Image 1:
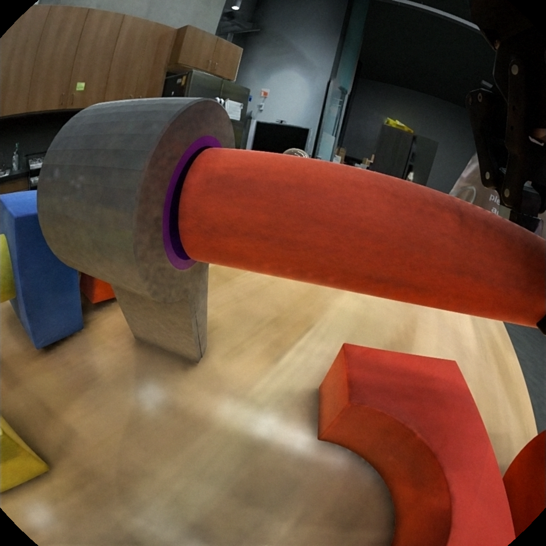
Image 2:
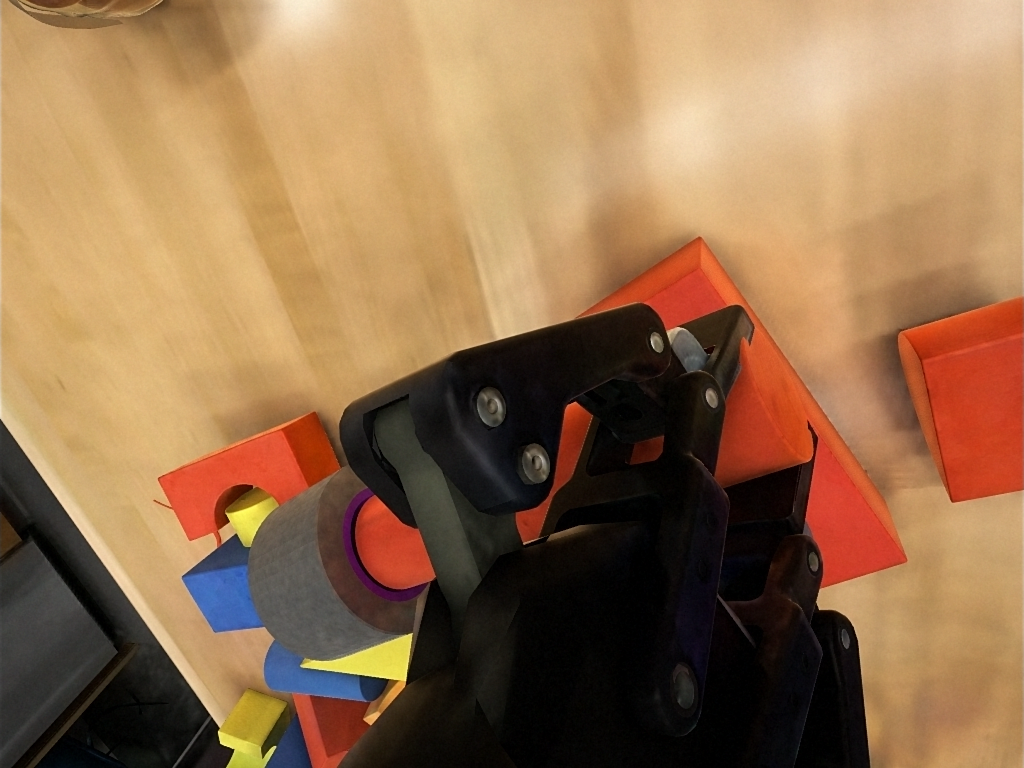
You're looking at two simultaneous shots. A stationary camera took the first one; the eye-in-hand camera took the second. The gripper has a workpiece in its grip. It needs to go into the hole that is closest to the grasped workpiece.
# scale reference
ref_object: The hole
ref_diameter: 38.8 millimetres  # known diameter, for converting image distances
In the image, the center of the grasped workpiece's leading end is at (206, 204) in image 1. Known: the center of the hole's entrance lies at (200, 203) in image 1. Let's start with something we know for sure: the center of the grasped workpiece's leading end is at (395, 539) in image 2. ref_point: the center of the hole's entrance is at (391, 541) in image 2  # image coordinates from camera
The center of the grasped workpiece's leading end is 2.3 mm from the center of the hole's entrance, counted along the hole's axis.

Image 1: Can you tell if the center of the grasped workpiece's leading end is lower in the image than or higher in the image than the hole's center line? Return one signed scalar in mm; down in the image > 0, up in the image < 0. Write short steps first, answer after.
Leading end at (206, 204), hole at (200, 203)
Gap along the axis ≈ 2.3 mm
Pushed straight in, it lands at (200, 203)
Its miss has a component of 0.5 px up in the image
Scale that way ≈ 3.02 px/mm
Offset = 0.5 / 3.02 = 0.2 mm
Answer: -0.2
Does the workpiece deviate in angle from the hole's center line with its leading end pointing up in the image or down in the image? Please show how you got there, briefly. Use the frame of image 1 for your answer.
Leading end at (206, 204)
50 mm back along its center line: (362, 231)
If it were straight, that would be at (358, 242)
The difference has a component of 11.5 px up in the image
At about 3.2 px/mm, that's 11.5 / 3.2 = 3.6 mm
Its rear end leans asin(3.6 / 50) = 4° that way, so its leading end points down in the image
Answer: down
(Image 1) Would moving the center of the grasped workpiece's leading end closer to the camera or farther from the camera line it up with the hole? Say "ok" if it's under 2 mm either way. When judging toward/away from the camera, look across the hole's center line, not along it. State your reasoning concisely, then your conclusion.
Image 1: leading end at (206, 204), hole at (200, 203)
Image 2: leading end at (395, 539), hole at (391, 541)
Let g be the gap along the axis, d the offset away from image 1's camera, and s the offset downward in image 1
s ≈ -0.2 mm
In image 1 it looks 2.2 mm out along the axis: 0.92 g + 0.39 d = 2.2
In image 2 it looks -0.2 mm across the axis (down is positive): -0.98 d - 0.18 s = -0.2
Solving: g = 2.3 mm, d = 0.2 mm
Answer: ok
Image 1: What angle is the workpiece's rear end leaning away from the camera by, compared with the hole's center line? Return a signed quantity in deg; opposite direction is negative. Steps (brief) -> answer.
Leading end at (206, 204)
50 mm back along its center line: (362, 231)
If it were straight, that would be at (358, 242)
The difference has a component of 1.5 px closer to the camera
At about 0.79 px/mm, that's 1.5 / 0.79 = 1.9 mm
Its rear end leans asin(1.9 / 50) = 2° that way, so its leading end points farther from the camera
Answer: -2
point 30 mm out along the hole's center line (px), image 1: (289, 224)
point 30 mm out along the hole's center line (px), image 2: (446, 515)
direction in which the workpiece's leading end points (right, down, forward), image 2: [-0.74, 0.38, 0.55]
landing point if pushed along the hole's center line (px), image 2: (391, 541)
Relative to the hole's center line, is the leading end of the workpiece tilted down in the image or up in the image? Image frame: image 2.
up
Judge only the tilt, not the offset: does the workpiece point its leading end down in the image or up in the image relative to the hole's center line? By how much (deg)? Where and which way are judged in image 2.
3 deg up
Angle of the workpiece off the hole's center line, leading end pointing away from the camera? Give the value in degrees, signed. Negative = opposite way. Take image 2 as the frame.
4
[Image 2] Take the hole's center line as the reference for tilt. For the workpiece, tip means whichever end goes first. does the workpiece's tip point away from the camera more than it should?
yes
